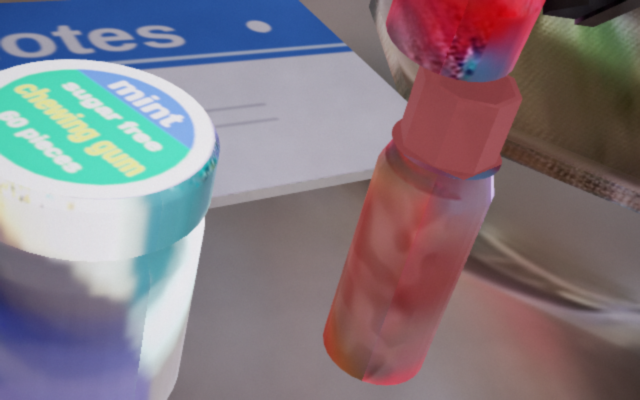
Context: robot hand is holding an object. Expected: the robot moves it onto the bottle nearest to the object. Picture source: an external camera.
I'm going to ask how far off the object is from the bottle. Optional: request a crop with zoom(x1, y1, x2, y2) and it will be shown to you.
zoom(350, 0, 620, 270)
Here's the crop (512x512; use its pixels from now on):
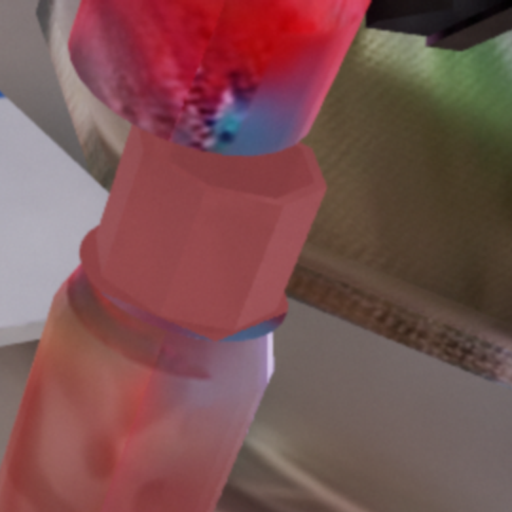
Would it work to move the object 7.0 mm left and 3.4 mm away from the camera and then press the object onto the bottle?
No. That move goes the wrong way. Swing the object's back end 3 deg left and 7 deg away from the camera, pivoting on its leading end. Move the object 7.0 mm right and 3.4 mm away from the camera. Then push it straight on.
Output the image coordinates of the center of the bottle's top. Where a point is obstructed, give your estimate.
x=230, y=150
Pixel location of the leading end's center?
x=190, y=77
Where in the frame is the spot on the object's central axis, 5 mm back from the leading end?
x=206, y=40
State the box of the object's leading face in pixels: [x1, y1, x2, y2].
[67, 4, 313, 158]
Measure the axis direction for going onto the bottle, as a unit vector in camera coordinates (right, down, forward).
[-0.22, 0.78, 0.58]
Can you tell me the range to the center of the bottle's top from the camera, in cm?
19.6 cm
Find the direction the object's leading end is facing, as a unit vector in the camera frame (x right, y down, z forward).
[-0.23, 0.70, 0.68]
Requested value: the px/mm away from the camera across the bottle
3.7
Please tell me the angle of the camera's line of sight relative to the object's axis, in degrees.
60
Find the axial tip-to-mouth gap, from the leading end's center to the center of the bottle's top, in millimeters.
8.5
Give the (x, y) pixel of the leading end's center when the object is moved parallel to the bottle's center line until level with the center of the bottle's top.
x=168, y=143
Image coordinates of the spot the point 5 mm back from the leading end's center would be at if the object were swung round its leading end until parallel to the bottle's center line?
x=204, y=37
